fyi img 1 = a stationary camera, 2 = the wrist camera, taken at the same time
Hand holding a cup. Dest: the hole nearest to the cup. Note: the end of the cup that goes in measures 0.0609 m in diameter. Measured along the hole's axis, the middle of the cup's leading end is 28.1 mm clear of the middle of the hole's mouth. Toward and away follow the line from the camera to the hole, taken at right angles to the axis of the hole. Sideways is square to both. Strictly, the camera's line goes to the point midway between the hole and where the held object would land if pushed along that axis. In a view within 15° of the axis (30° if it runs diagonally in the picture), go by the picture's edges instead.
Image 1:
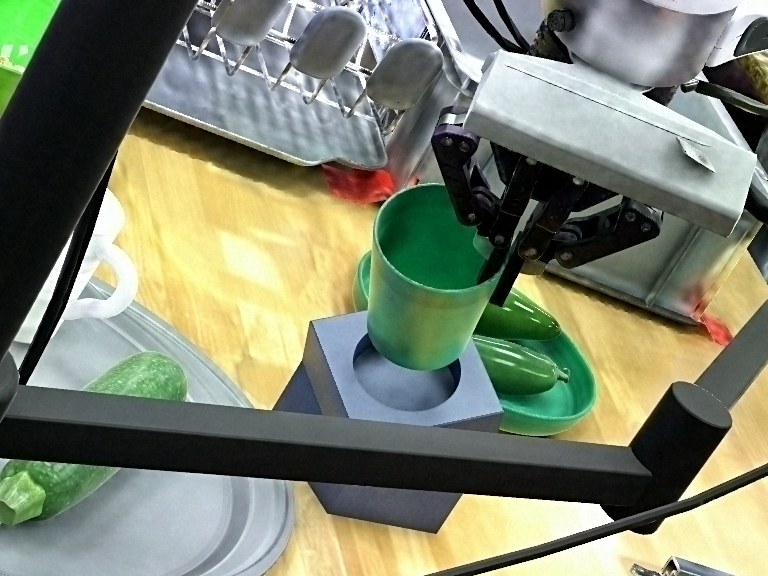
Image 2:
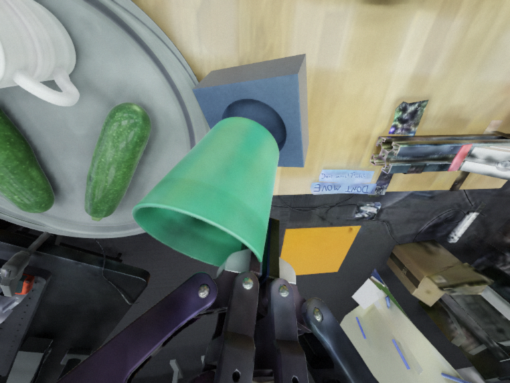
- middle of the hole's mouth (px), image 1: [407, 366]
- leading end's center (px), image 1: [417, 330]
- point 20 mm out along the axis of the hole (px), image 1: [412, 345]
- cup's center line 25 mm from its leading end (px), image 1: [424, 303]
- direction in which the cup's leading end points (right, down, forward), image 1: [-0.15, 0.60, 0.78]
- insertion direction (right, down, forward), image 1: [-0.14, 0.60, 0.79]
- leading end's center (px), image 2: [244, 148]
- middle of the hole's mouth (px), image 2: [253, 132]
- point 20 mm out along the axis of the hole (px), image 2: [246, 146]
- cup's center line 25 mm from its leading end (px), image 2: [234, 170]
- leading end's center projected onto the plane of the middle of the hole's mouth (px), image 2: [254, 128]
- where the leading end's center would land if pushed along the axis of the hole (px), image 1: [409, 359]
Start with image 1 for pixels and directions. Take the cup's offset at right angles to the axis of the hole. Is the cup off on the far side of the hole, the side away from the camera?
Yes
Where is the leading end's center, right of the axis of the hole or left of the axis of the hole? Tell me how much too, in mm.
right, 0.5 mm
